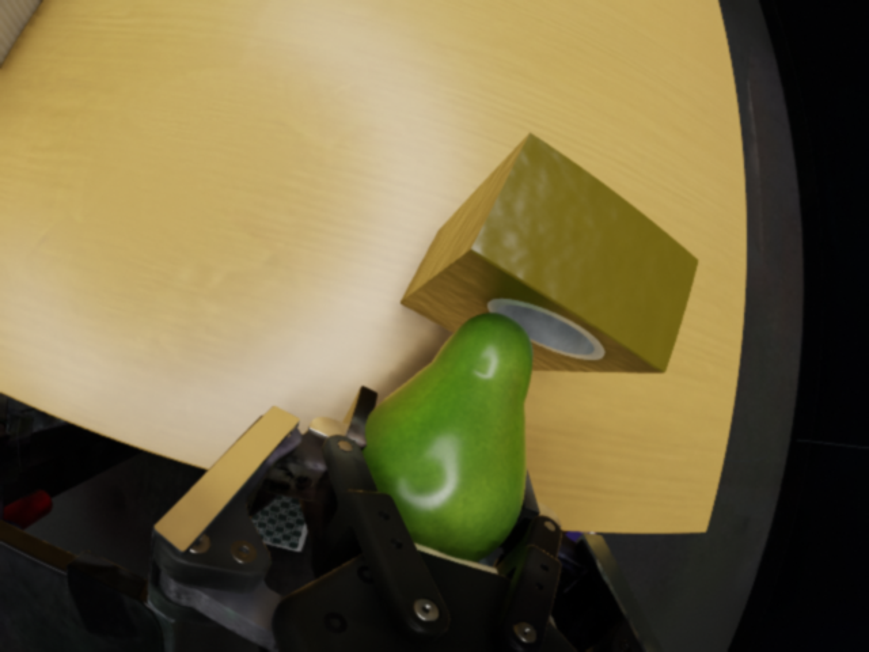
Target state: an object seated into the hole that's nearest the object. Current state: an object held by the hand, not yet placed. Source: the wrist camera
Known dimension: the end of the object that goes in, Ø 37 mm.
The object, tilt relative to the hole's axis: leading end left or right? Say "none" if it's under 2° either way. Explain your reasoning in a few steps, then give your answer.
Leading end at (506, 319)
50 mm back along its center line: (451, 440)
If it were straight, that would be at (449, 439)
The difference has a component of 2.4 px right
At about 2.74 px/mm, that's 2.4 / 2.74 = 0.9 mm
Its tail end leans asin(0.9 / 50) = 1° that way, so its leading end points left
Final answer: none
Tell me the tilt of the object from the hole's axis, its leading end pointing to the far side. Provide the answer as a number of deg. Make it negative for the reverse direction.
1
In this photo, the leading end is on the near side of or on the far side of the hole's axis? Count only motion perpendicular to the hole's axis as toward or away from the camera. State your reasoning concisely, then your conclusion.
Leading end at (506, 319), hole at (545, 331)
Gap along the axis ≈ 0.4 mm
Pushed straight in, it lands at (507, 318)
Its miss has a component of 3.8 px to the far side
Scale that way ≈ 0.73 px/mm
Offset = 3.8 / 0.73 = 5.2 mm
Final answer: Far side
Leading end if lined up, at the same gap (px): (544, 332)
